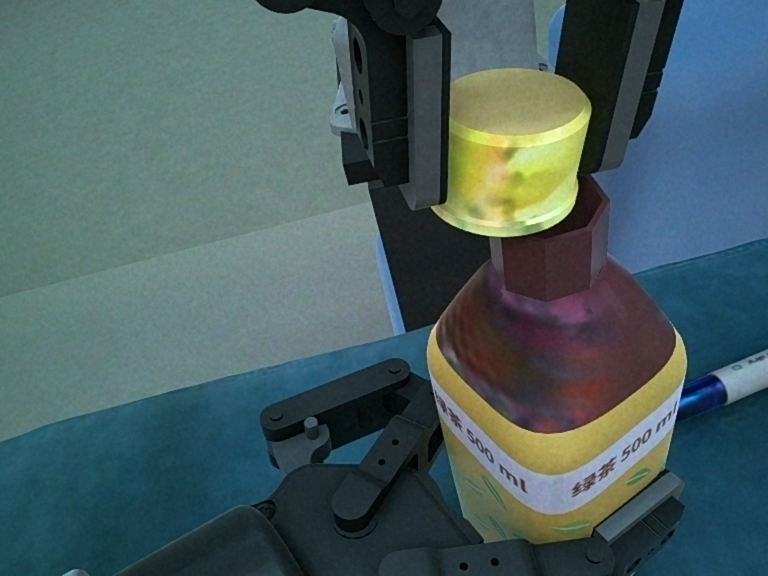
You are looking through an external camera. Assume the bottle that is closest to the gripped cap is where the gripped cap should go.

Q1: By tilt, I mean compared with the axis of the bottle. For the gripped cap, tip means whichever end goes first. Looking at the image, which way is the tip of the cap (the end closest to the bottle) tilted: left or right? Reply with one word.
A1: left
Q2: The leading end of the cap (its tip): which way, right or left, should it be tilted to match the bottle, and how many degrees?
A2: Right, 9°
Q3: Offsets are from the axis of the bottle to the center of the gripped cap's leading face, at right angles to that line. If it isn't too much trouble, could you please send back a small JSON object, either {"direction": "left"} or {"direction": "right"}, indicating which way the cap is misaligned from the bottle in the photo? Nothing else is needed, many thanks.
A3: {"direction": "left"}
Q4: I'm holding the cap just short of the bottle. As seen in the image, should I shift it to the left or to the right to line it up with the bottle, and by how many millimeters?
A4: To the right, 10.2 mm
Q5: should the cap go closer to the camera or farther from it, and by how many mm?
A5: farther from the camera, 2.9 mm
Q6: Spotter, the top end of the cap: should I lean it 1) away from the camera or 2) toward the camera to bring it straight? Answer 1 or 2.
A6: 2
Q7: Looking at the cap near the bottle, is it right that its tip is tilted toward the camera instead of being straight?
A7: Yes
